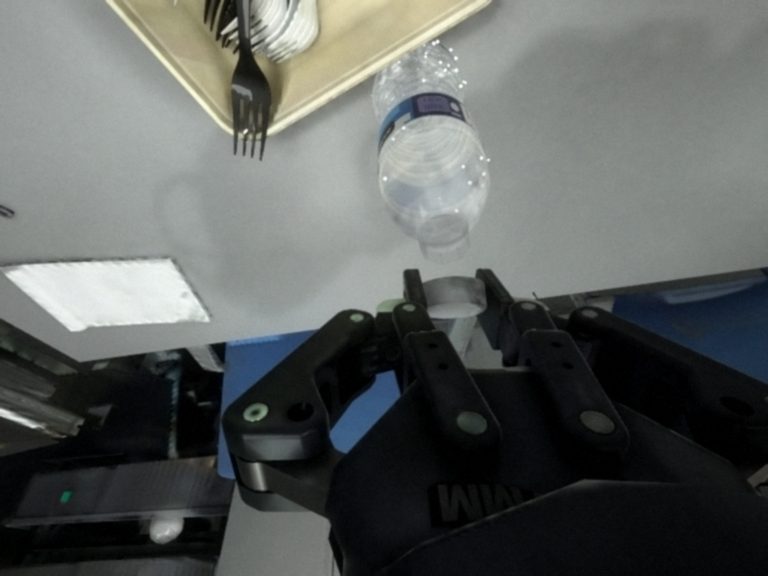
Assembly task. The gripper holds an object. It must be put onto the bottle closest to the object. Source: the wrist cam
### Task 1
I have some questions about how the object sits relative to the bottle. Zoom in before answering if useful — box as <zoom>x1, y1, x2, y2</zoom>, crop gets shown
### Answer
<zoom>380, 200, 530, 350</zoom>
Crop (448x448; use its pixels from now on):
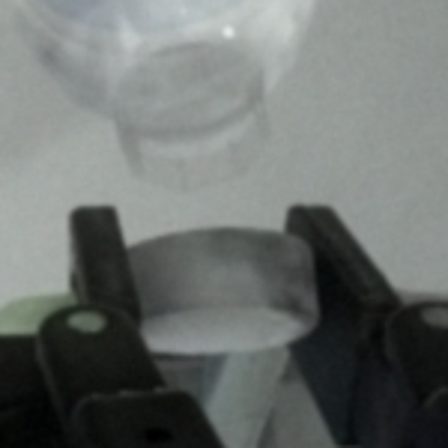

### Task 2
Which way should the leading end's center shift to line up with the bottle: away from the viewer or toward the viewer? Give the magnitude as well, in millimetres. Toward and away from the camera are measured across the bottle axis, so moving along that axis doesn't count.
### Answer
Toward, 4 mm

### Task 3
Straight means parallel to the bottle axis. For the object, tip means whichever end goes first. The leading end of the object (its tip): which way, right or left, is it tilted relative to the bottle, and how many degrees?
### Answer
Right, 5.5°

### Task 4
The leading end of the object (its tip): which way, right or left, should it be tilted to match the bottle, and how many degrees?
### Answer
Left, 5.5°

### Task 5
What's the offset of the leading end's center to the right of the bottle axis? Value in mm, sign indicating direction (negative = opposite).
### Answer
-1

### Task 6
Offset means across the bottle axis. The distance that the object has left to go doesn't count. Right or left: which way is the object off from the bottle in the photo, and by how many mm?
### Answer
Left, 1 mm

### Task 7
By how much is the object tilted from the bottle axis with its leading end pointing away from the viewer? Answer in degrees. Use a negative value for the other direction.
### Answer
-22.6

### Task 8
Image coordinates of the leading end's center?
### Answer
[209, 256]

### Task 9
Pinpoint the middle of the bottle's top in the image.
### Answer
[195, 140]

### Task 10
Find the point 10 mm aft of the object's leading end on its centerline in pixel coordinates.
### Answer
[214, 321]

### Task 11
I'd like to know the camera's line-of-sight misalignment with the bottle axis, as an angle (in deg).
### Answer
44.6 degrees

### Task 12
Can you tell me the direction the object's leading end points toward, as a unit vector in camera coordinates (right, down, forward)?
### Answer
[-0.02, -0.96, 0.29]

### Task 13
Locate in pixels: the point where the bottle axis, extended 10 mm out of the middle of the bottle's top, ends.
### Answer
[203, 185]

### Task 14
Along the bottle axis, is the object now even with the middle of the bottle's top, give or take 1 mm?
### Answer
No

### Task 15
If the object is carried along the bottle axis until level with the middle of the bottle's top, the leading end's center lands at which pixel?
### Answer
[192, 161]

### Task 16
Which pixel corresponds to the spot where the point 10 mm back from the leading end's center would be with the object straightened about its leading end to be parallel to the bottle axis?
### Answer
[218, 309]
